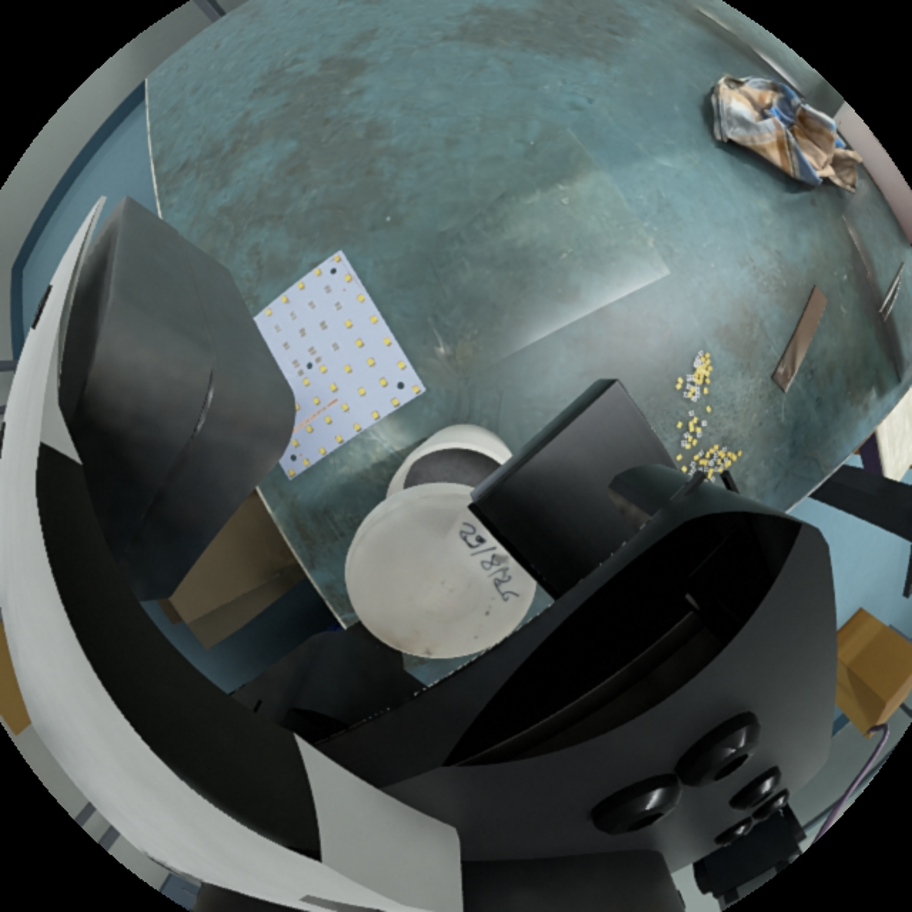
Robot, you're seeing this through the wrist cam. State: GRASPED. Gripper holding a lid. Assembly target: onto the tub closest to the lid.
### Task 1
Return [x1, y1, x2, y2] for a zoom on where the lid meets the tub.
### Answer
[310, 290, 700, 680]
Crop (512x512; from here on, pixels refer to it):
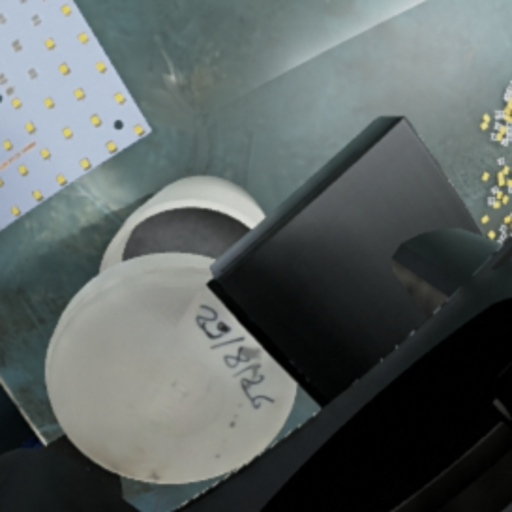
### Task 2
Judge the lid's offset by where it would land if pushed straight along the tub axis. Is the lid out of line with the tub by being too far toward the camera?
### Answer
No
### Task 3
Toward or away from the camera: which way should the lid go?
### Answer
Toward the camera
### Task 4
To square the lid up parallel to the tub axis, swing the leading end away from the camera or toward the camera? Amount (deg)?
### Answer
2° away
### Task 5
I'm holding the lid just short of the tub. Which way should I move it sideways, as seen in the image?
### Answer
Right.
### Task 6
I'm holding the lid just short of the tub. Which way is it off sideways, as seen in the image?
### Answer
Left.
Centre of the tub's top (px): (191, 295)
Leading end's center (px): (171, 363)
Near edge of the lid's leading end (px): (197, 253)
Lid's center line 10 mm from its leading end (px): (173, 384)
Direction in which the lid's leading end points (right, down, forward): [-0.07, -0.23, 0.97]
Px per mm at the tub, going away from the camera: 3.4
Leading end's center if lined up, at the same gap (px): (188, 310)
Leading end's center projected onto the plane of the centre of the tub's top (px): (176, 345)
